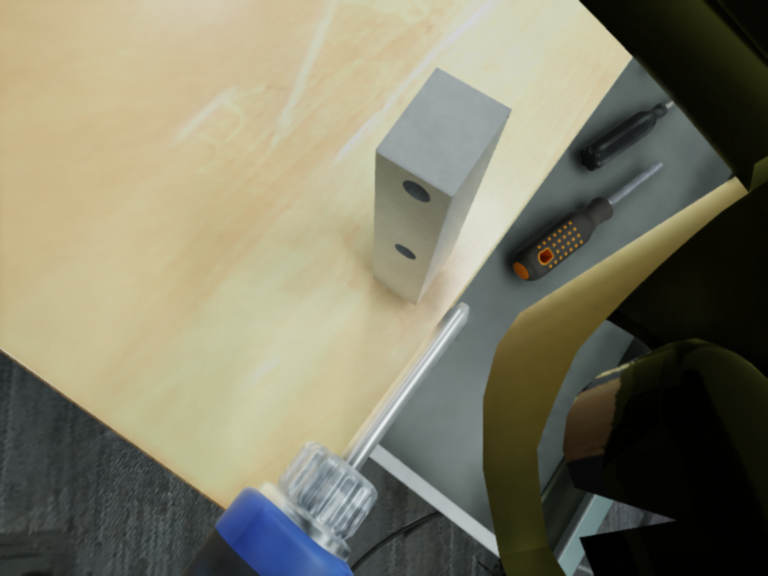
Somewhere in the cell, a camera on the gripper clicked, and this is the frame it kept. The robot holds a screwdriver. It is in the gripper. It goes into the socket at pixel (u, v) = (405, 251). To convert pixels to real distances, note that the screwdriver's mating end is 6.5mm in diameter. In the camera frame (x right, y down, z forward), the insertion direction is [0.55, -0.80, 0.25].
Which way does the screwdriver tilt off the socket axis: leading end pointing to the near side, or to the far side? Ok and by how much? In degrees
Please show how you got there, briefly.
If it were straight, the screwdriver would be seen about 73° from end-on
It's seen about 68° from end-on
Its tail end leans 73 - 68 = 5° to the near side, so its leading end points to the far side
Answer: far side, 5°
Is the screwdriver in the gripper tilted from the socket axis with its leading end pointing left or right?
right
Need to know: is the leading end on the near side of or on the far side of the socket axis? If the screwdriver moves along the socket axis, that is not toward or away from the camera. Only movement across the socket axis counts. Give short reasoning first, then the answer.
Leading end at (465,305), socket at (405,251)
Gap along the axis ≈ 3.3 mm
Pushed straight in, it lands at (470,296)
Its miss has a component of 2.0 px to the far side
Scale that way ≈ 1.06 px/mm
Offset = 2.0 / 1.06 = 1.9 mm
Answer: far side
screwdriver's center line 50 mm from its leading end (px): (362,442)
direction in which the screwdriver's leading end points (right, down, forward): [0.60, -0.73, 0.32]
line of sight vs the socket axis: 71°
